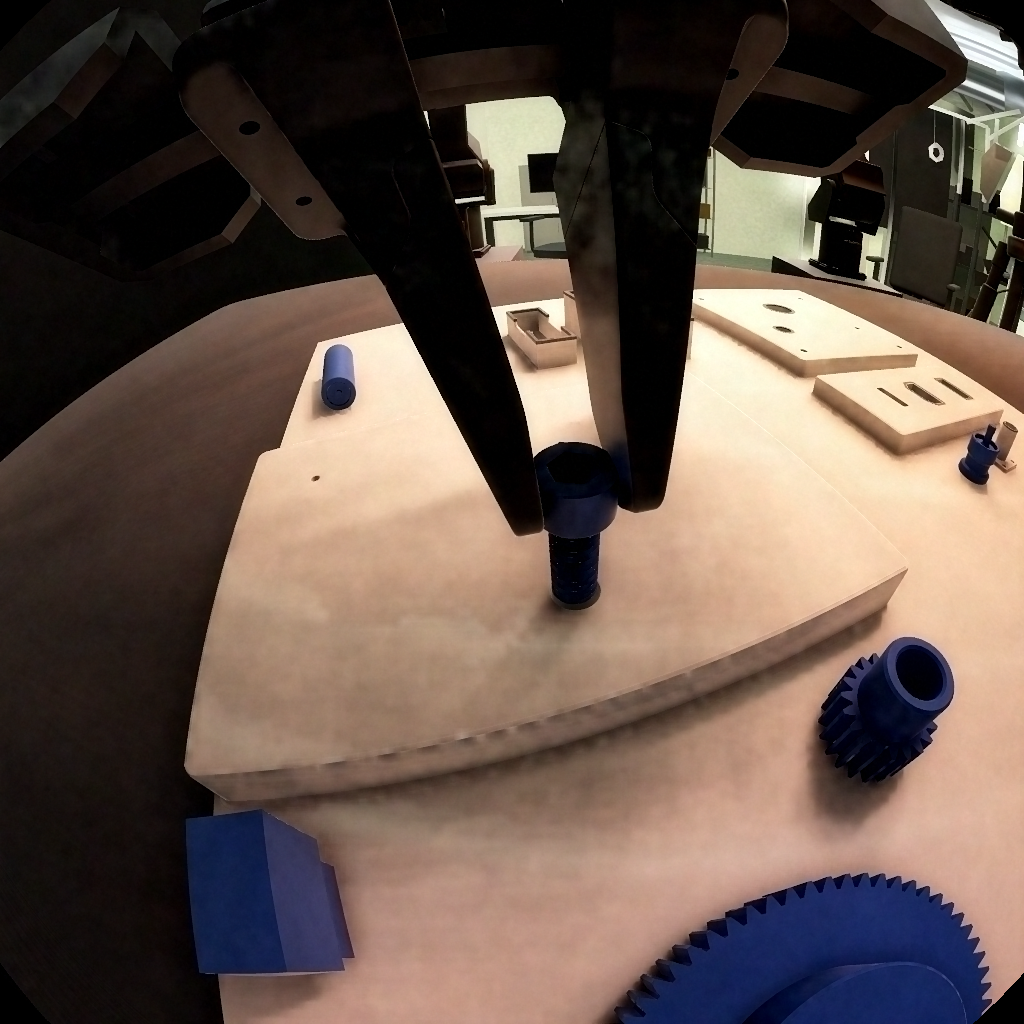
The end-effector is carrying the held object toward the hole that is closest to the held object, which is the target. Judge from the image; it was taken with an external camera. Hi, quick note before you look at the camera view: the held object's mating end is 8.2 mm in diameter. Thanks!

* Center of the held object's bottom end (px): (574, 587)
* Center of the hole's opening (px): (575, 590)
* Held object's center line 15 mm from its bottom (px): (575, 530)
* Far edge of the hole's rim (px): (575, 572)
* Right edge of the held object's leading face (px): (597, 587)
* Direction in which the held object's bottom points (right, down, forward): [0.09, 0.71, 0.70]
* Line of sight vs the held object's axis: 36°
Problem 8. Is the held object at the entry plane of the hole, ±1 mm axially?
Yes
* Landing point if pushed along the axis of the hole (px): (574, 590)
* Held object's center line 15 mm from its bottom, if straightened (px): (575, 525)
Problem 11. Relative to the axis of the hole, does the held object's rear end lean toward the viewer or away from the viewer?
Toward
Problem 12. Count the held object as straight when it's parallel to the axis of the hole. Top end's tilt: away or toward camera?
toward
